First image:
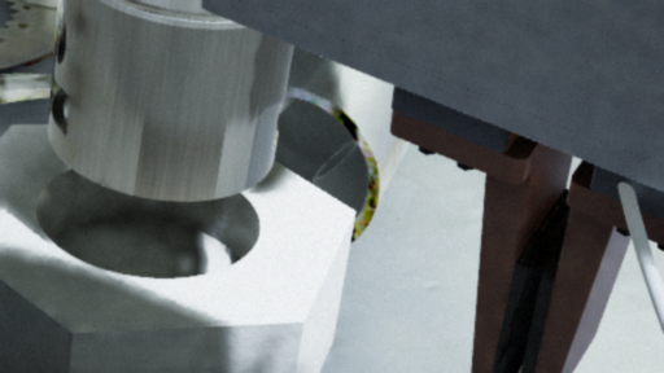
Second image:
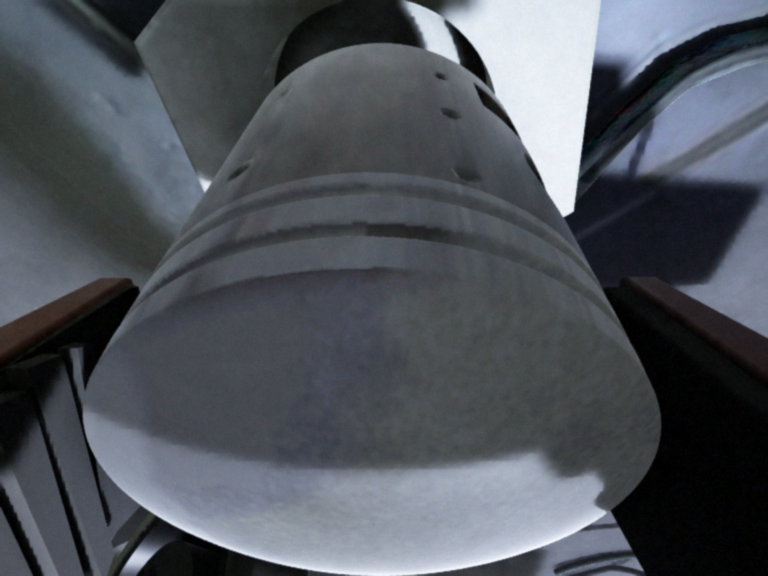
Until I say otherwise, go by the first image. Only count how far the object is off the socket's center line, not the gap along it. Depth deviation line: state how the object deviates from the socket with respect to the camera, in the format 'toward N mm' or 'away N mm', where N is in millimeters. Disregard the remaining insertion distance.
toward 3.2 mm

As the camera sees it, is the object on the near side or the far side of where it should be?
the near side

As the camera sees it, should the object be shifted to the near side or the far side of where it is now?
the far side

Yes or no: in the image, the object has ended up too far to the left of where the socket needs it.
No

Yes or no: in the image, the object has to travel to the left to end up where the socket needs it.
Yes
